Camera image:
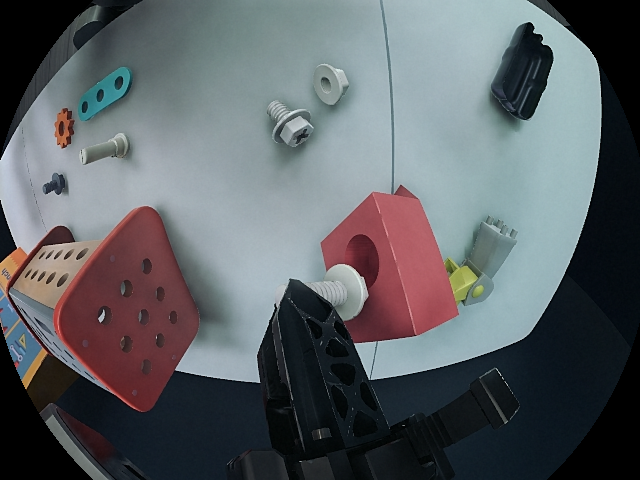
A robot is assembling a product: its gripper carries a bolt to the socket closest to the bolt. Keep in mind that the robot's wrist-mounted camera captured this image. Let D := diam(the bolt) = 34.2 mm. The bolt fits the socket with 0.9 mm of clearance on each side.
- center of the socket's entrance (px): x=360, y=262
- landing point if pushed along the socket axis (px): x=360, y=290
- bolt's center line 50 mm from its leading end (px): x=287, y=298
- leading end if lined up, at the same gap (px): x=354, y=262
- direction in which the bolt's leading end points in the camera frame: [0.75, 0.07, 0.65]
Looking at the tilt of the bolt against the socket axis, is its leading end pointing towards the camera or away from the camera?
away
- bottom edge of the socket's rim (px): x=363, y=290
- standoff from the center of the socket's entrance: 4.6 mm
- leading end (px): x=354, y=290
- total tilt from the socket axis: 14 degrees
